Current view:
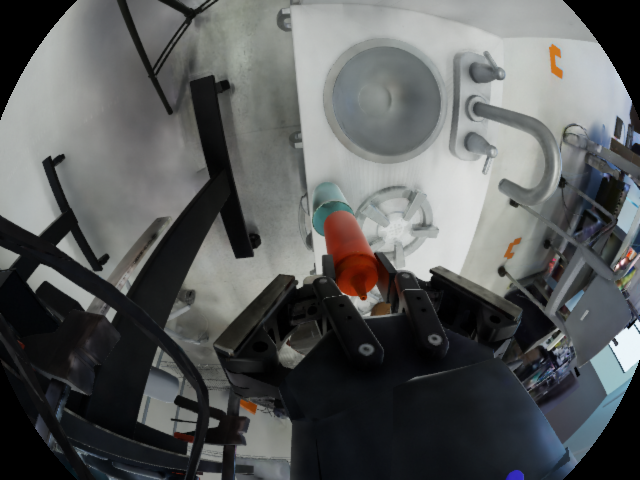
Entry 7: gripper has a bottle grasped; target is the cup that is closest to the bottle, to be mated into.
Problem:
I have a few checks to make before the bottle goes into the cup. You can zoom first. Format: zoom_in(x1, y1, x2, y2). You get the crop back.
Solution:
zoom_in(200, 140, 400, 340)
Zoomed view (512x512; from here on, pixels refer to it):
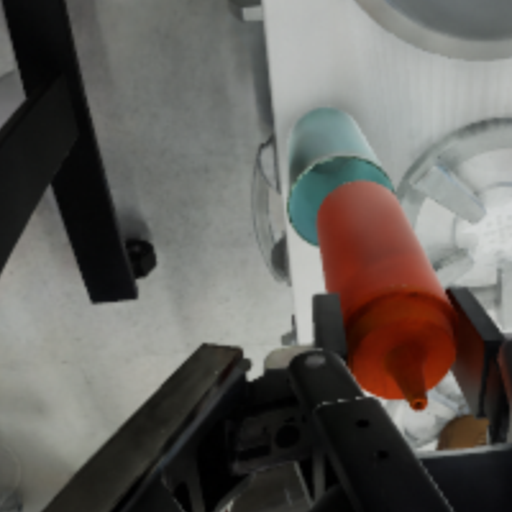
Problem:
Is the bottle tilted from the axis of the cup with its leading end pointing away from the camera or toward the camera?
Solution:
Away
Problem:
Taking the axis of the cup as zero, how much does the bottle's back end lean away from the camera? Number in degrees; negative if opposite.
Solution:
-9
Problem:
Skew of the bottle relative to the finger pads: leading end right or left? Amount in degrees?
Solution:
Left, 1 degree
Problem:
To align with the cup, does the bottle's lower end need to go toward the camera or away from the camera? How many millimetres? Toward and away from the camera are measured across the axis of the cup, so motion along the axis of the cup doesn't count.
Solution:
Away, 6.1 mm
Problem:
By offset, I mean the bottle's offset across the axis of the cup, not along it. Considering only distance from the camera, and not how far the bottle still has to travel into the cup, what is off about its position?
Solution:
It is too close to the camera
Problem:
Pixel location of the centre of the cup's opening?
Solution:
[341, 205]
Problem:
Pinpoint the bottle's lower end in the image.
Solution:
[359, 220]
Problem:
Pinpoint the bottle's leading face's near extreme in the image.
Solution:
[348, 181]
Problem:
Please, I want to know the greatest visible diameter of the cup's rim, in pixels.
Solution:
104 px
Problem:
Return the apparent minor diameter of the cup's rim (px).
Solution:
89 px
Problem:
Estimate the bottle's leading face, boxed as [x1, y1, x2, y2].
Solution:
[316, 179, 402, 259]
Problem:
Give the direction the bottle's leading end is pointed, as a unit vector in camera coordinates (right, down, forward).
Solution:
[-0.05, -0.45, 0.89]
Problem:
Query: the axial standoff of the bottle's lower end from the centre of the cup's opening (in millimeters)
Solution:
23.9 mm
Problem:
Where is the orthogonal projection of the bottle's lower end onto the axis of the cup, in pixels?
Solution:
[349, 236]
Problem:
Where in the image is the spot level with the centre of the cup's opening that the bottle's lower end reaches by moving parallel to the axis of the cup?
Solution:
[350, 190]
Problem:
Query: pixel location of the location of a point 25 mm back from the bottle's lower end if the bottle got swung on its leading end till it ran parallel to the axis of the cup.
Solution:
[370, 258]
